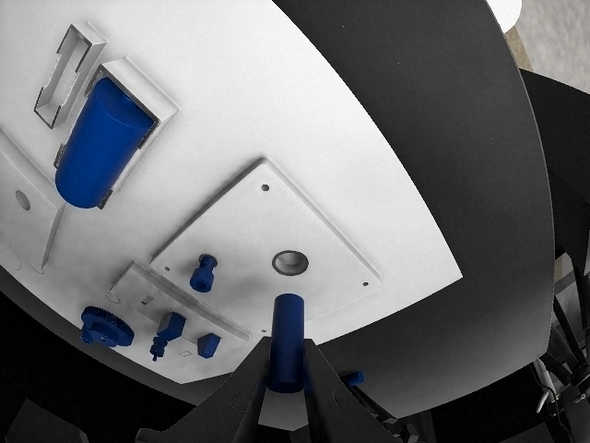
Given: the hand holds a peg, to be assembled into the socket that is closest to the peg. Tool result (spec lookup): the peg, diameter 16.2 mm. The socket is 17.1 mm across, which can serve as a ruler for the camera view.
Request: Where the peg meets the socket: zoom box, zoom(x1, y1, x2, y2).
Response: zoom(150, 190, 380, 420)
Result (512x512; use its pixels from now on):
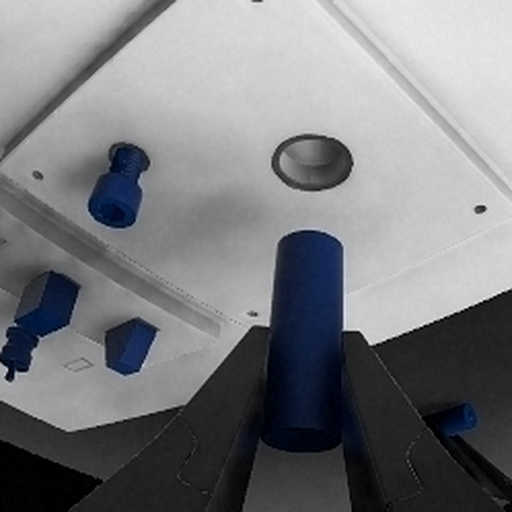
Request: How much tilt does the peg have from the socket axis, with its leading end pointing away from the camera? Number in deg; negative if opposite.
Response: 0
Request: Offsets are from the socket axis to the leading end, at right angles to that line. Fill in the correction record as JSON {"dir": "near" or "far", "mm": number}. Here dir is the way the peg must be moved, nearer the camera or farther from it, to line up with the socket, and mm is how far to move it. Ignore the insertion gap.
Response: {"dir": "near", "mm": 7}
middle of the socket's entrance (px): [312, 163]
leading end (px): [310, 248]
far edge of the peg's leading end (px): [309, 267]
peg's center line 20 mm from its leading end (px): [306, 320]
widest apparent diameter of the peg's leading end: 67 px
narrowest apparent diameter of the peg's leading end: 38 px
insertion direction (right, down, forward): [0.02, -0.60, 0.80]
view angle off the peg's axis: 54 degrees
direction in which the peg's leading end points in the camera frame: [0.03, -0.61, 0.79]
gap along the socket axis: 22 mm
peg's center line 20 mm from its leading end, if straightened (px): [307, 319]
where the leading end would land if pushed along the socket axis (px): [312, 183]
